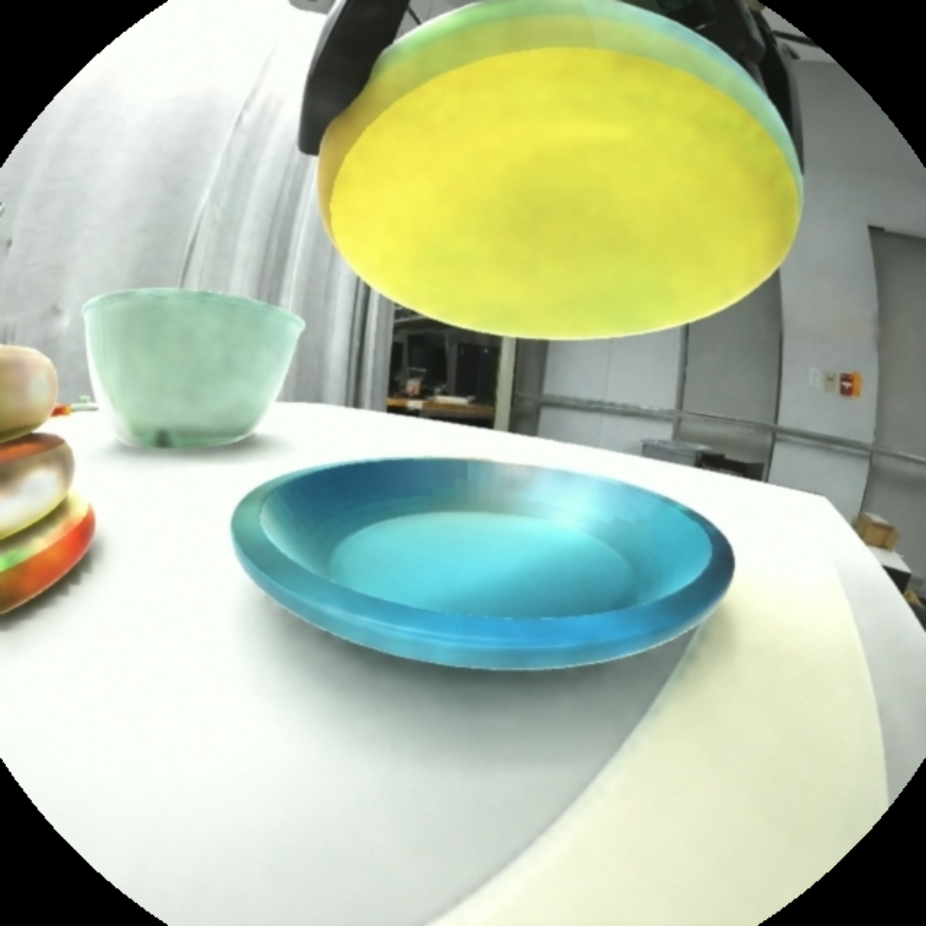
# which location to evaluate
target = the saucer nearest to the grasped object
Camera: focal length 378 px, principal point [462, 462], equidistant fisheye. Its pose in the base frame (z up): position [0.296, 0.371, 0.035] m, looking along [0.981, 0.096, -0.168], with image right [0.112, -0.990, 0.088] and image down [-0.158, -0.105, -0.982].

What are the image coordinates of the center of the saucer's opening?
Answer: [497, 499]
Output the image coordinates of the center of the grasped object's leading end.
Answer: [583, 270]
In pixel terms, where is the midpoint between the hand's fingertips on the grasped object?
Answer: [572, 250]
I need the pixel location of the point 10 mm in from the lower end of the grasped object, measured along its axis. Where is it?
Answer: [573, 218]
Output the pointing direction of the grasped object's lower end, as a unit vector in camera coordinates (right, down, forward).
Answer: [0.02, 1.00, -0.05]
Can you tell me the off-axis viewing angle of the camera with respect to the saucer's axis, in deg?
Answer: 75.4
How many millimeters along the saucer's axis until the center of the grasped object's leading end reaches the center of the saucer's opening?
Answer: 40 mm
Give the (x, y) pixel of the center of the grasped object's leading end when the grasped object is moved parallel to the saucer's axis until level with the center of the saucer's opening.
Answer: [555, 540]
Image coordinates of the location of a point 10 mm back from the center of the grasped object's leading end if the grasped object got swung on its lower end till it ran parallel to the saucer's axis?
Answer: [584, 212]
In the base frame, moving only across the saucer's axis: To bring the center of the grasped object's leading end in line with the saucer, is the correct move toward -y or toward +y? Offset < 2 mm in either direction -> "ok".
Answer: +y
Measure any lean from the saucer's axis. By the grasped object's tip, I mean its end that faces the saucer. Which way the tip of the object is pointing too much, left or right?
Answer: It points too much to the right.
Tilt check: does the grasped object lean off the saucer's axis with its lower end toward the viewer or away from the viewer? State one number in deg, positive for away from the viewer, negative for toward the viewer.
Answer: -11.2
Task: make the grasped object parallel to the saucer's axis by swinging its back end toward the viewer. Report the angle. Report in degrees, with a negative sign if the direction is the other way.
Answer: 11.2
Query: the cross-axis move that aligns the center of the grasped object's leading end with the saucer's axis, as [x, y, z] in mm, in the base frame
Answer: [20.9, 9.2, 0.0]
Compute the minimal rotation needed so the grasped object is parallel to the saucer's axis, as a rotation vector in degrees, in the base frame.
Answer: [7, -12, 0]
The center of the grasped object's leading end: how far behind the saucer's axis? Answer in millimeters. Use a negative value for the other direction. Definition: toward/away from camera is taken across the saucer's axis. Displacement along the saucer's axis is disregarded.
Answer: -20
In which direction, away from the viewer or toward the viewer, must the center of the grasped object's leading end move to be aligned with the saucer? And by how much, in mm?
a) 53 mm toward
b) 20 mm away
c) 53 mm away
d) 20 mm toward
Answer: b
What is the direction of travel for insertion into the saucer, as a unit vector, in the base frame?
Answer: [0.00, 0.00, -1.00]
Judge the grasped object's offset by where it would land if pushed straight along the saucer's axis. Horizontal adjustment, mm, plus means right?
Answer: -11 mm
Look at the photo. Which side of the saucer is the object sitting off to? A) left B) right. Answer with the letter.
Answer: B
